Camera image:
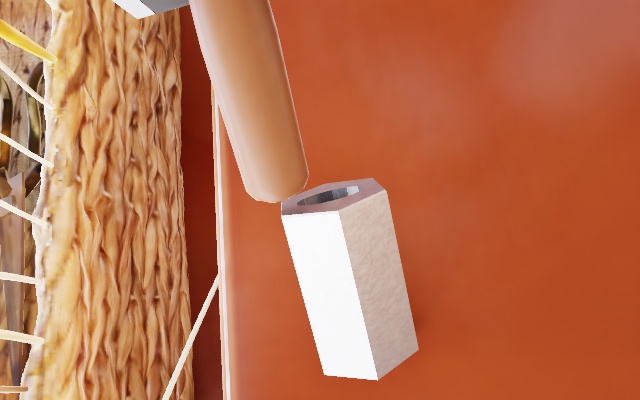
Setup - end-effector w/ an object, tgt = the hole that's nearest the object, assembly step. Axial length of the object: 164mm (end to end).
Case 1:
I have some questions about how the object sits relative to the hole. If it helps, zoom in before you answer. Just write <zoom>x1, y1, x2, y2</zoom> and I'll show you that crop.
<zoom>150, 0, 490, 340</zoom>
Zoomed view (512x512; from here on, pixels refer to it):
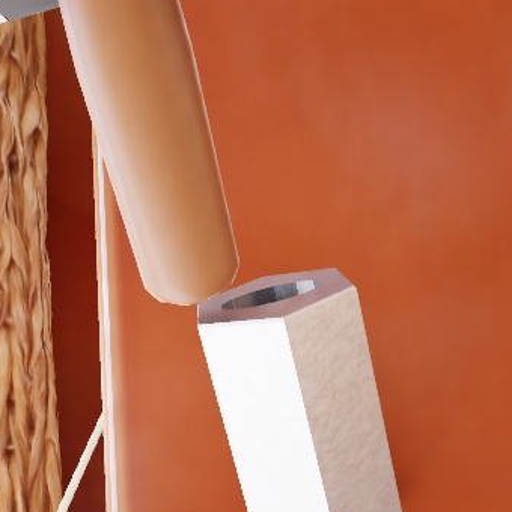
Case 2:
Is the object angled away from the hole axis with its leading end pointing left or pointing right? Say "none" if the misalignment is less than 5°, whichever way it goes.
none
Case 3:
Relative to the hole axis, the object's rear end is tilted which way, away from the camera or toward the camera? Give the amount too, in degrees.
0.0°
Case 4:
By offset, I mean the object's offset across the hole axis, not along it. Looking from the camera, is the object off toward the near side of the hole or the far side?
Near side
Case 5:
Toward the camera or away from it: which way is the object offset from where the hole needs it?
Toward
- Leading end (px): (198, 295)
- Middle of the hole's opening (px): (271, 294)
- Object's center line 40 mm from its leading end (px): (134, 56)
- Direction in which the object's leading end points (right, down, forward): [0.23, 0.94, 0.26]
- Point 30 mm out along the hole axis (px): (232, 129)
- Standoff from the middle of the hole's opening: 4 mm
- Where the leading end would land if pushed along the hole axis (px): (204, 319)
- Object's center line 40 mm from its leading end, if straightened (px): (133, 57)
